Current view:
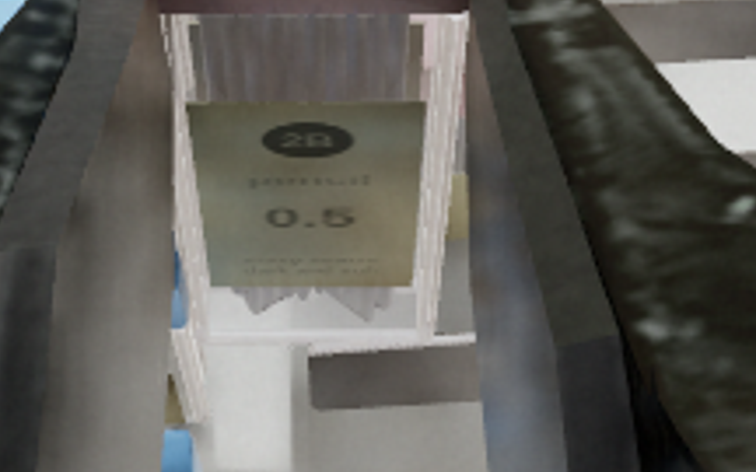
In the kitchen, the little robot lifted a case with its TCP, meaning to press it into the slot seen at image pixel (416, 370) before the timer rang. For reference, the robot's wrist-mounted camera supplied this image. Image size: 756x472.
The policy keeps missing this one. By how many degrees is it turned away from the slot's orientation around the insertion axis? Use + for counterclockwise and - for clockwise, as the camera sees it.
-3°
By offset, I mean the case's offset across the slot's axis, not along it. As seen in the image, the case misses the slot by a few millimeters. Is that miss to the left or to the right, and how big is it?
To the left, 8.1 mm
